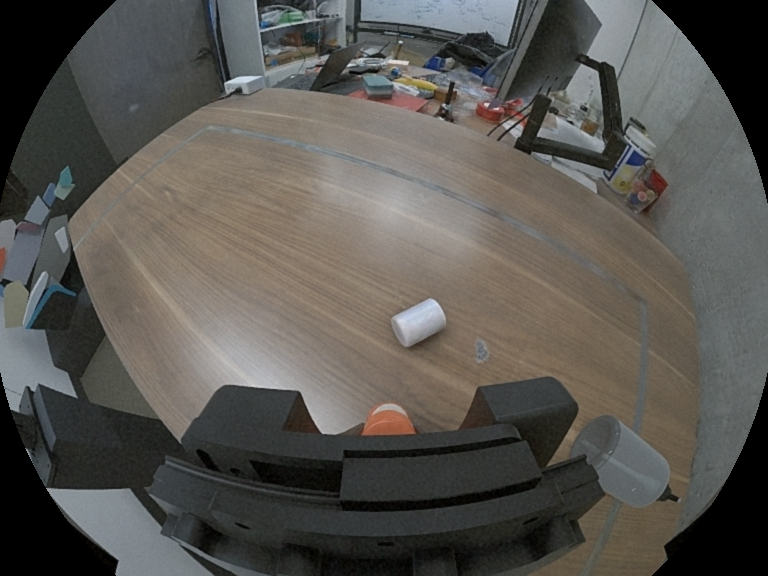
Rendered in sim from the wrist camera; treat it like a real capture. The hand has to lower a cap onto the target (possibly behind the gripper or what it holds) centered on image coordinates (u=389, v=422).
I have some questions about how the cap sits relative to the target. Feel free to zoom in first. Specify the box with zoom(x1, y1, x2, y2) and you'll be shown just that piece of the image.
zoom(330, 380, 440, 490)
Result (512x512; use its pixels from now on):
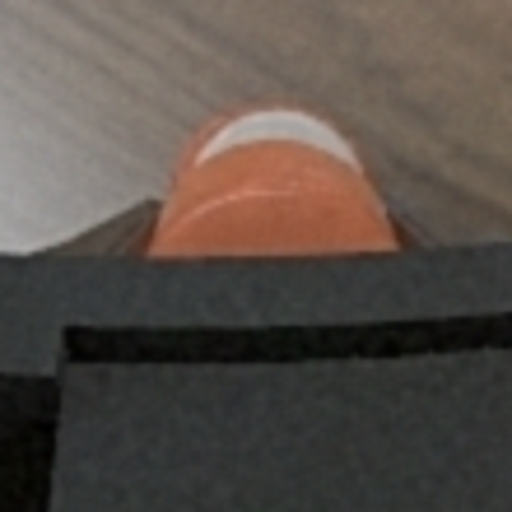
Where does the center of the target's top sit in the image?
(278, 196)
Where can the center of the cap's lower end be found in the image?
(273, 249)
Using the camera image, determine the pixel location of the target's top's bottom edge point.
(278, 283)
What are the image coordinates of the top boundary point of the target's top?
(277, 109)
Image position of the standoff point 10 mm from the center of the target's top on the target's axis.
(284, 194)
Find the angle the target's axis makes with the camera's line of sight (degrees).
4
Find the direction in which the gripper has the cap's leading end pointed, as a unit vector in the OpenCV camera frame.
[0.02, 0.29, 0.96]
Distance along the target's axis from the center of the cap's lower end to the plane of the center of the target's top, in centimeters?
Hard to tell when looking along the axis: probably 0.60 to 2.30 cm. A side view would settle it.
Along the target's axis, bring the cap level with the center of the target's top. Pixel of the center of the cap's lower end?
(267, 247)
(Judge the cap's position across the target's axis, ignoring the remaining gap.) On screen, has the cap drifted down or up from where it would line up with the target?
Down
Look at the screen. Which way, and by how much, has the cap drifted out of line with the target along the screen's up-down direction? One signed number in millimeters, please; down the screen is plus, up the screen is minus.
+6.7 mm
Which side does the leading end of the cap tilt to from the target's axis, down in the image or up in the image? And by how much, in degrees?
Hard to tell from this view: probably between 58 deg up and 10 deg down. A closer look or another angle would help.
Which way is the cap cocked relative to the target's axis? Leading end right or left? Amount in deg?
Unclear from this view: somewhere between 48 deg left and 20 deg right. A closer look or another angle would help.
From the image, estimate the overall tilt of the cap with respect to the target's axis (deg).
13
